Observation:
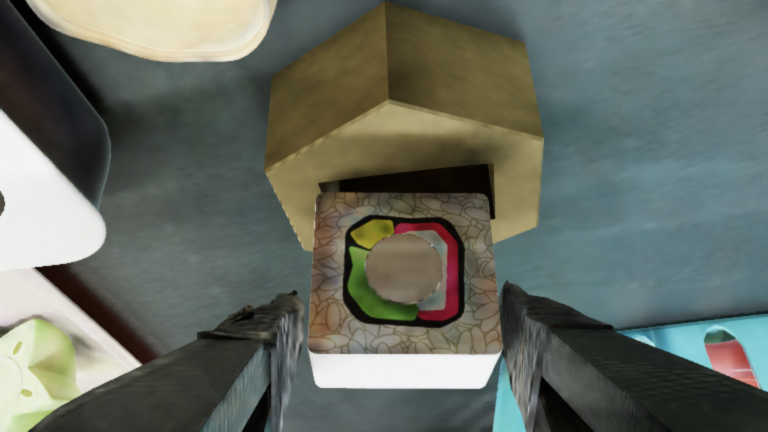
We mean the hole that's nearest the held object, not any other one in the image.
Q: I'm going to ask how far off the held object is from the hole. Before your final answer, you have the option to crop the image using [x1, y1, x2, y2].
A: [210, 50, 580, 420]
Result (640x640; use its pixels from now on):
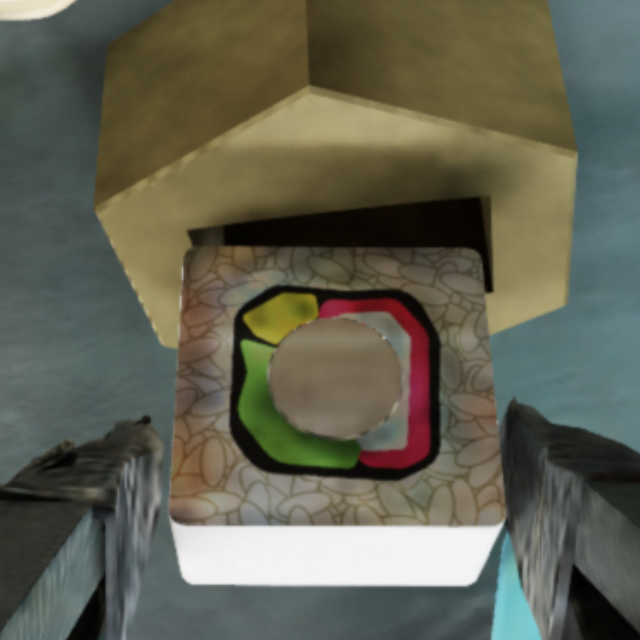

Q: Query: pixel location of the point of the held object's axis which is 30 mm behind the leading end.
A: [333, 506]

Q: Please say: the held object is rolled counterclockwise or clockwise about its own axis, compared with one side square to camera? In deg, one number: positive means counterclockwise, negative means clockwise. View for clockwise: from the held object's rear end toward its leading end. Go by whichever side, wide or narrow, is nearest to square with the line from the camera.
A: -3

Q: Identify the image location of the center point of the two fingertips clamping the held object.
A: [326, 443]

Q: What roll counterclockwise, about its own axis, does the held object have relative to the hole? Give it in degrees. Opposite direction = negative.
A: -10

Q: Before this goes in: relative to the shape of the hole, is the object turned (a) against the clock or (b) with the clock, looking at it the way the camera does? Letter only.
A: b

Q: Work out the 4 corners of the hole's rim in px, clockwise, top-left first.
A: [185, 228], [490, 193], [493, 294], [223, 322]

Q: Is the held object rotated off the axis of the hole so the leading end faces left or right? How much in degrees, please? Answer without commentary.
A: Right, 1°

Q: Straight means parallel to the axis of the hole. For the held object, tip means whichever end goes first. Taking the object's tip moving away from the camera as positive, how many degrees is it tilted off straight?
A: -2°

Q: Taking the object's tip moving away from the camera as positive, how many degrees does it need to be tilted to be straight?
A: 2°

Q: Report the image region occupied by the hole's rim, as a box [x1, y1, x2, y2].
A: [185, 193, 493, 322]

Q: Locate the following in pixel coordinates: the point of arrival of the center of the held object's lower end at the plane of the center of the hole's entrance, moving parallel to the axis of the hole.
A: [328, 263]

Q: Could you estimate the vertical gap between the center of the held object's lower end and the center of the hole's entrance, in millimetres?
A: 4 mm

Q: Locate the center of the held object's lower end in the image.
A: [329, 290]

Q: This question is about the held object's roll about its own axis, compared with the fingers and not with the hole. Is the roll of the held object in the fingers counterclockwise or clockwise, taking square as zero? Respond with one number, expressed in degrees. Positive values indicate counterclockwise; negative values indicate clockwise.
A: +1

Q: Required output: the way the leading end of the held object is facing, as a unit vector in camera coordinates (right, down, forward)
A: [0.00, -0.86, 0.52]
